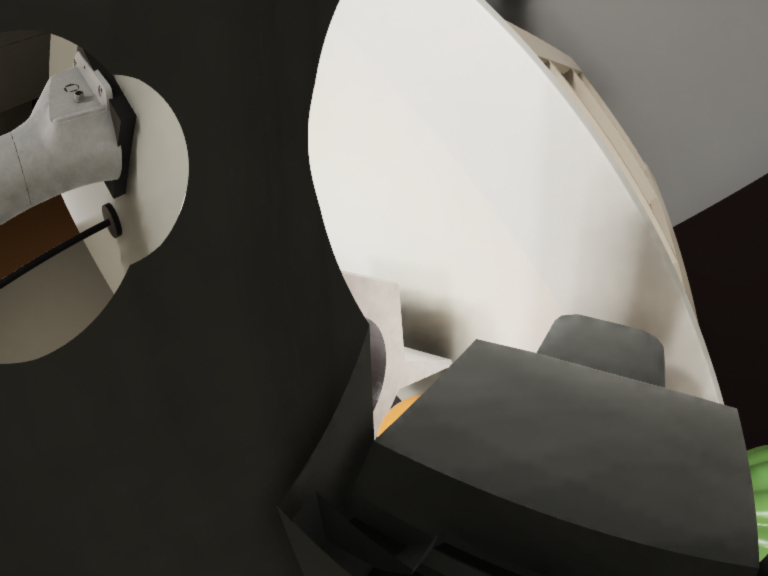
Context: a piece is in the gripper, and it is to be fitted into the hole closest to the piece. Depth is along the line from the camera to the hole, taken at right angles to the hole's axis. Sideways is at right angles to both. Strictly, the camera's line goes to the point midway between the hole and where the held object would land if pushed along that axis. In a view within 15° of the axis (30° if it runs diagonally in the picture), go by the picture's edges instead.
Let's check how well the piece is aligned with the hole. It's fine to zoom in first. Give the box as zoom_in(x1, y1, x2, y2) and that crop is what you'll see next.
zoom_in(230, 230, 510, 510)
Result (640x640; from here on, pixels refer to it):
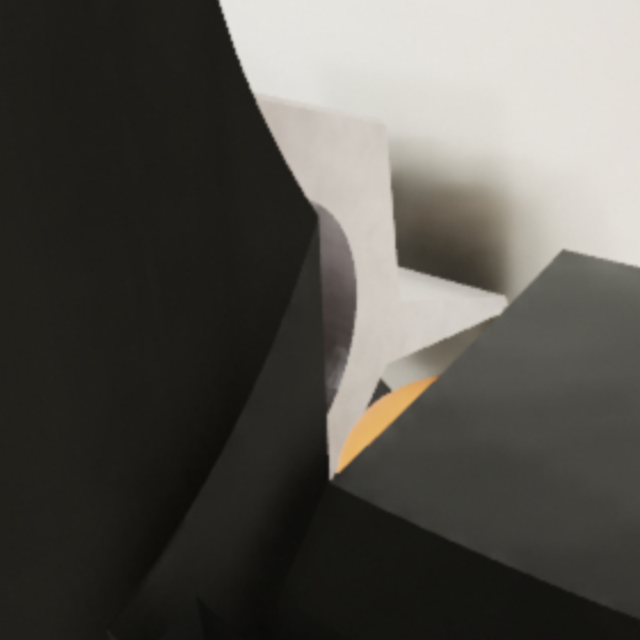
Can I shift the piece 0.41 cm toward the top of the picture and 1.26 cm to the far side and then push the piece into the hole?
No. That move goes the wrong way. Move the piece 0.41 cm toward the top of the picture and 1.26 cm to the near side. Then push it straight in.
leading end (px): [352, 447]
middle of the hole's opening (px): [264, 363]
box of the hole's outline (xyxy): [143, 198, 356, 517]
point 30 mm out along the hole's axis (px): [601, 482]
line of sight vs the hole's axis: 58°
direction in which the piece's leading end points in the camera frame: [-0.85, -0.17, 0.51]
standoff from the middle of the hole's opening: 0.47 cm
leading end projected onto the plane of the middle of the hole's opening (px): [311, 430]
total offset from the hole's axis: 1.33 cm
